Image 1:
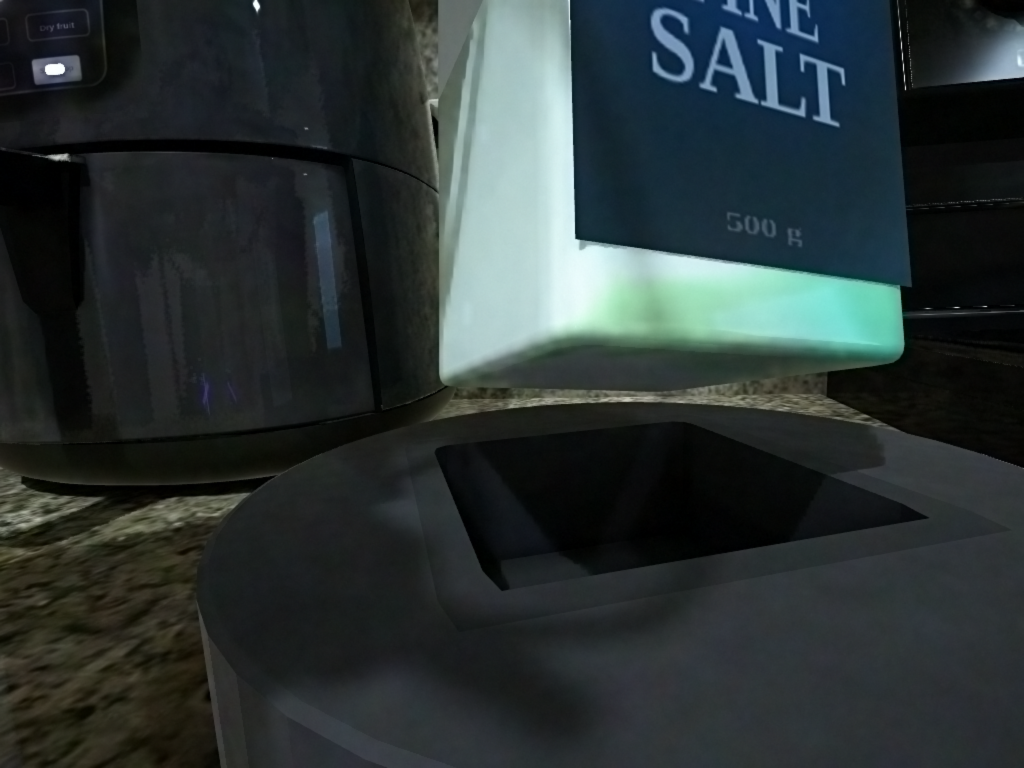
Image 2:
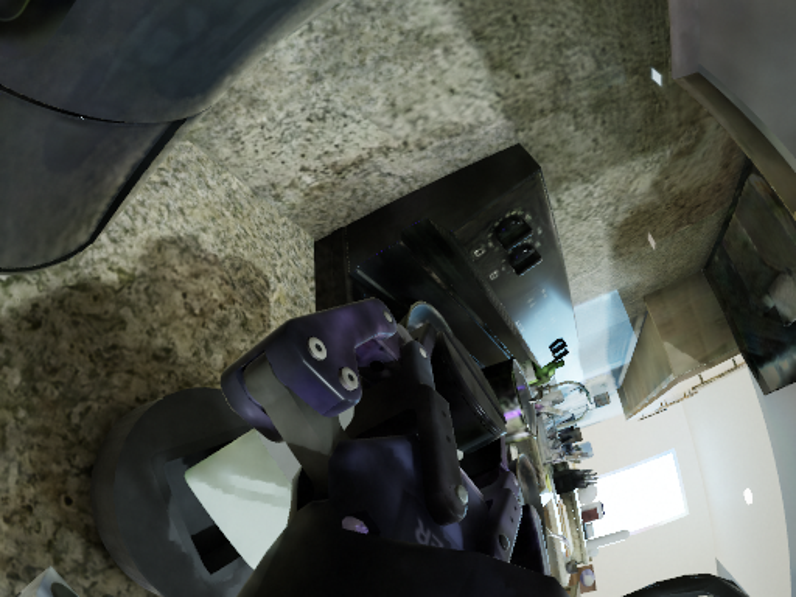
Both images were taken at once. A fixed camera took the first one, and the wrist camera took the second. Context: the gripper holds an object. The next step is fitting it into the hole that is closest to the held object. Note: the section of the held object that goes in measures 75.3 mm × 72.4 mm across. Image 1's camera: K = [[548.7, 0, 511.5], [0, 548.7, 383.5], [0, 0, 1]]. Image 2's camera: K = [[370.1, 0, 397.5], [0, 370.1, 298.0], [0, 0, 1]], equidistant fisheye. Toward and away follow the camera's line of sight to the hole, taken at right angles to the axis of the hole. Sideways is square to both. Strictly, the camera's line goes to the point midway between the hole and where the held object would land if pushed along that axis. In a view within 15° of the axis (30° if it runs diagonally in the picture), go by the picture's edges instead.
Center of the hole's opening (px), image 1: [623, 473]
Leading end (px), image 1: [634, 376]
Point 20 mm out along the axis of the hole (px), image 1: [622, 385]
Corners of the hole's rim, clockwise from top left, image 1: [432, 446], [682, 419], [936, 516], [490, 594]
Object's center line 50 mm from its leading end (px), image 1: [627, 160]
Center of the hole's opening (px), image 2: [226, 502]
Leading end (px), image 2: [248, 498]
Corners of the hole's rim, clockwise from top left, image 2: [161, 464], [245, 435], [281, 529], [209, 576]
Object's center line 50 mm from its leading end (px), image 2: [298, 476]
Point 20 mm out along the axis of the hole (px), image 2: [244, 502]
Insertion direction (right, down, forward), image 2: [-0.86, 0.35, 0.36]
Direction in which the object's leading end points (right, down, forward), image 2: [-0.80, 0.56, 0.22]
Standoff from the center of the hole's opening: 21 mm
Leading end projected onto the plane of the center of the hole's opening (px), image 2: [229, 499]
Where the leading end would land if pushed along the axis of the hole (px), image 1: [635, 469]
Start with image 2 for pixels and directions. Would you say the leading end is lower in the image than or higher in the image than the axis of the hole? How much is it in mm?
Higher, 2 mm
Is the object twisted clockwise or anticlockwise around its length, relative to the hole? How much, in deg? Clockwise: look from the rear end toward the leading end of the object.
Anticlockwise, 8 degrees
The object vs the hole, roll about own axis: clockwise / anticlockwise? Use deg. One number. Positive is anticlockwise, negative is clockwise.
8
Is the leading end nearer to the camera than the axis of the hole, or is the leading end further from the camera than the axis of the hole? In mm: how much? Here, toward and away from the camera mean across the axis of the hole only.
Further, 3 mm
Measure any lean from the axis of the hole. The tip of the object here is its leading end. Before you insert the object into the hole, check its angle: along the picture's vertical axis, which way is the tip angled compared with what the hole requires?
Down
